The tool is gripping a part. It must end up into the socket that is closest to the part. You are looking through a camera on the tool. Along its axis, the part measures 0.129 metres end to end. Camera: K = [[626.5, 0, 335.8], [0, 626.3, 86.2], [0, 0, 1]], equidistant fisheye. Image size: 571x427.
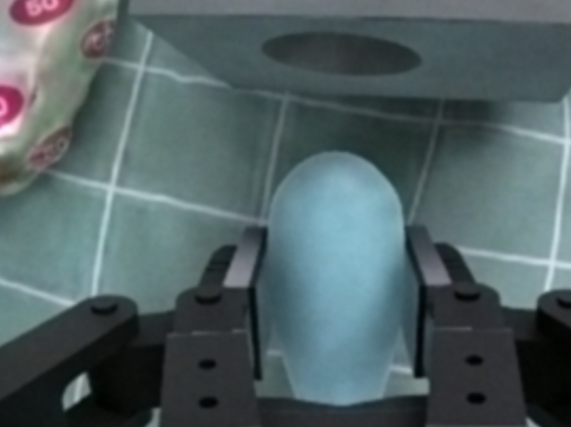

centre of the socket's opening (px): (341, 56)
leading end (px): (334, 151)
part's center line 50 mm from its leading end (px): (338, 363)
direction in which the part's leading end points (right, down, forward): [-0.02, -0.99, 0.17]
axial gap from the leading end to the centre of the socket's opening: 21 mm
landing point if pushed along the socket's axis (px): (341, 62)
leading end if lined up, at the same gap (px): (333, 149)

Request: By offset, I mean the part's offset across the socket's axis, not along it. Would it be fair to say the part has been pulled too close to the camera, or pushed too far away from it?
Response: pushed

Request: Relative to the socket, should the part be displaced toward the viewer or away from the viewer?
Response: Toward the viewer

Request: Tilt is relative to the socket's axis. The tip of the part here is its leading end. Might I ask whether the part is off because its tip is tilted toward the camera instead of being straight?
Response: Yes
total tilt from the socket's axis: 7 degrees
